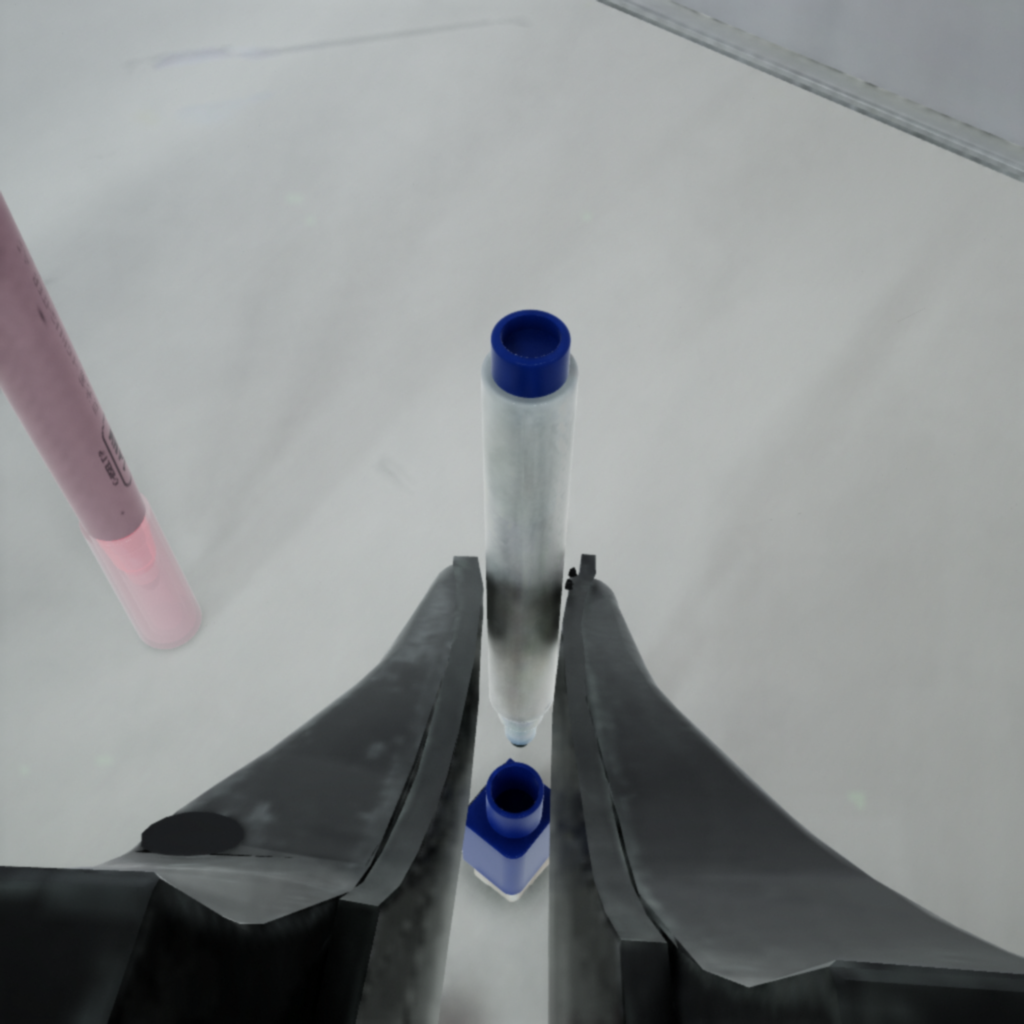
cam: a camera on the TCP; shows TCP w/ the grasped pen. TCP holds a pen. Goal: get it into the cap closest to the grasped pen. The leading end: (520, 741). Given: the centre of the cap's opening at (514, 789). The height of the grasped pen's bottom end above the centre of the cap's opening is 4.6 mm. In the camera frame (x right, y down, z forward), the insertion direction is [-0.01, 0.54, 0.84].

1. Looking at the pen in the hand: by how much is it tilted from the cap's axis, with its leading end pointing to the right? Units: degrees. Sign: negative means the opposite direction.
0.3
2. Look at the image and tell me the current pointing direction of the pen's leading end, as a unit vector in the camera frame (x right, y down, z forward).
[-0.01, 0.60, 0.80]
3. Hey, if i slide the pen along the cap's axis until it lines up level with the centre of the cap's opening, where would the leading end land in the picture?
(519, 752)
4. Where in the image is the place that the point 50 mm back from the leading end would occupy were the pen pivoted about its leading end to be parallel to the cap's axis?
(526, 581)
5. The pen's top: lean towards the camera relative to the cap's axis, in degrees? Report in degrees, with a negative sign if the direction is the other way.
-3.8
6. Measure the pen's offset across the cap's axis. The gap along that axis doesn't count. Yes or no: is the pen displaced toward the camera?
No
